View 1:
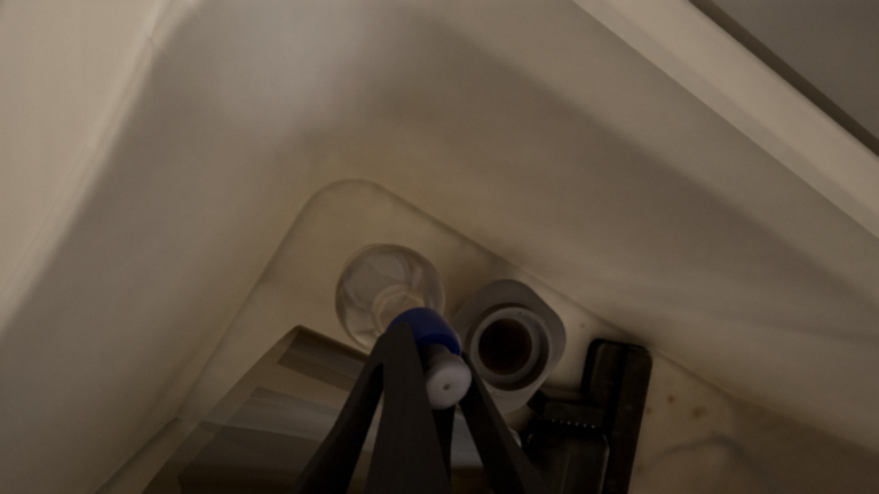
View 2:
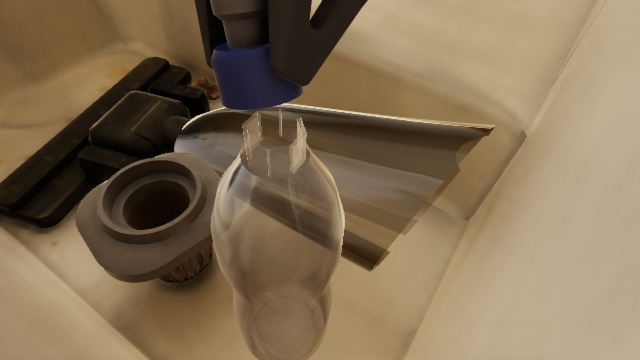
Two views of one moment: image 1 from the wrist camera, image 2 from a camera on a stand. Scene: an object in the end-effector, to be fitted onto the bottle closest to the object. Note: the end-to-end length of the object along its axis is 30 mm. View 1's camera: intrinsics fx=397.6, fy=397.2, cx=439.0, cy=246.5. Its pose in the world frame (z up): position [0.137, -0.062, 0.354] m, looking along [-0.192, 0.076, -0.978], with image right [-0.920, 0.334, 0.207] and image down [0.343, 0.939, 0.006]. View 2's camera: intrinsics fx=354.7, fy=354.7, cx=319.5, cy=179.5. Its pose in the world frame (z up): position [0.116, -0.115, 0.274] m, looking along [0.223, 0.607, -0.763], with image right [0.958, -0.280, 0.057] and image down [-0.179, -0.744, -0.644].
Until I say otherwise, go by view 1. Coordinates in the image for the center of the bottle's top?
(402, 317)
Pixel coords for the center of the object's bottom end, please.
(416, 338)
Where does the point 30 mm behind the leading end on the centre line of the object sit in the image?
(446, 387)
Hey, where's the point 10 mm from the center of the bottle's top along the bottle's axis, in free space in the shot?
(405, 322)
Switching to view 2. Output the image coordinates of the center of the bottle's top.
(274, 128)
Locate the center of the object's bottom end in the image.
(262, 95)
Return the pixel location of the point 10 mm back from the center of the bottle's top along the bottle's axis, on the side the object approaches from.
(272, 103)
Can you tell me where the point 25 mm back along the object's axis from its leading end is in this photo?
(246, 9)
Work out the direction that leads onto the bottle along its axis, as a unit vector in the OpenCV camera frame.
[-0.06, 0.64, 0.76]
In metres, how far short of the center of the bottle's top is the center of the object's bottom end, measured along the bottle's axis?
0.0079 m
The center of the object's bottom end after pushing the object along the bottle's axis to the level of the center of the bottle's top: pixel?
(264, 114)
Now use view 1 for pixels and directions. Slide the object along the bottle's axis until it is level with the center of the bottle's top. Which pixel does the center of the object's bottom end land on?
(413, 333)
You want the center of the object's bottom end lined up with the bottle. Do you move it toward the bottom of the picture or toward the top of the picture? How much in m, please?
Up, 0.0067 m
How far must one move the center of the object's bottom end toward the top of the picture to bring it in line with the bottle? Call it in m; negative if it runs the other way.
+0.0067
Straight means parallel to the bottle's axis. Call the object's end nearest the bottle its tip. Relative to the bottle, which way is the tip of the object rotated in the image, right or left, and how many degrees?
Left, 11 degrees
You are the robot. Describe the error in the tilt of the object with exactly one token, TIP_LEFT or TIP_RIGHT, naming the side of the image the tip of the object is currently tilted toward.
TIP_LEFT
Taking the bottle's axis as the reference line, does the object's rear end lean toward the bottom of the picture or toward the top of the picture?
Down
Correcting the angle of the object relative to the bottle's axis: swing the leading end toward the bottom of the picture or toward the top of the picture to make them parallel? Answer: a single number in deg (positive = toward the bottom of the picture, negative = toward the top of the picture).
+18
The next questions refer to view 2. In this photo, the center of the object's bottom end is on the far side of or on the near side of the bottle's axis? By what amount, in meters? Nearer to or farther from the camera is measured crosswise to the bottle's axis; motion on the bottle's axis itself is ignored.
Far side, 0.0074 m
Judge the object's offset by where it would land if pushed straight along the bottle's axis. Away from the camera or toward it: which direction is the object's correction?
Toward the camera.
